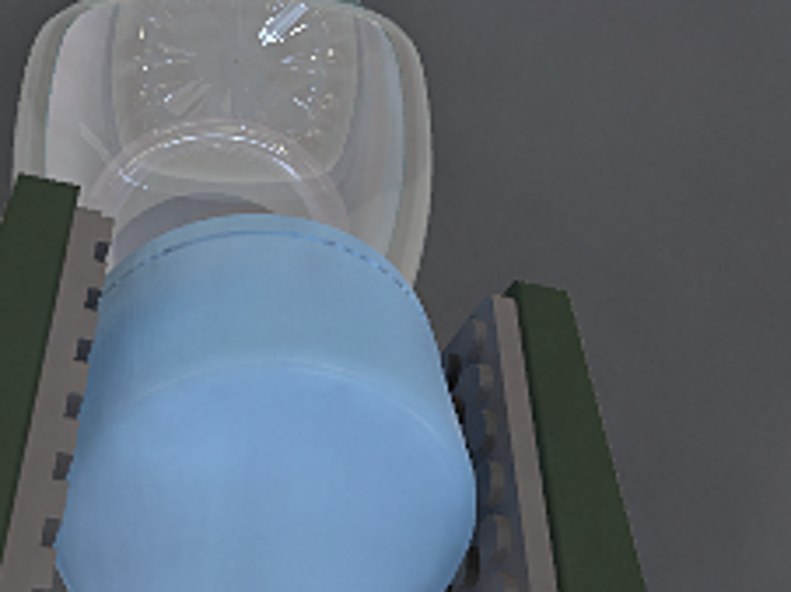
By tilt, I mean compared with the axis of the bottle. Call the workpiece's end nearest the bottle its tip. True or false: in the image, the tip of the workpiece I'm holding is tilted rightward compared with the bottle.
False

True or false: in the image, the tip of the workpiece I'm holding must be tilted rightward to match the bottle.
True

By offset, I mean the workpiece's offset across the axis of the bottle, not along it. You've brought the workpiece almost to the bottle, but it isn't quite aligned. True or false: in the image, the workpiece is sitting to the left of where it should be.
False

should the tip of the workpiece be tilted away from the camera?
yes

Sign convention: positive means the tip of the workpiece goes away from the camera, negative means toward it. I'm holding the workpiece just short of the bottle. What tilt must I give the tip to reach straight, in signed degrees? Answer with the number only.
13

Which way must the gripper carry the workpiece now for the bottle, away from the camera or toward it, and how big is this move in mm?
Away from the camera, 3 mm.

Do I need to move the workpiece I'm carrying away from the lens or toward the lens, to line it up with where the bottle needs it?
I need to move it away from the lens.
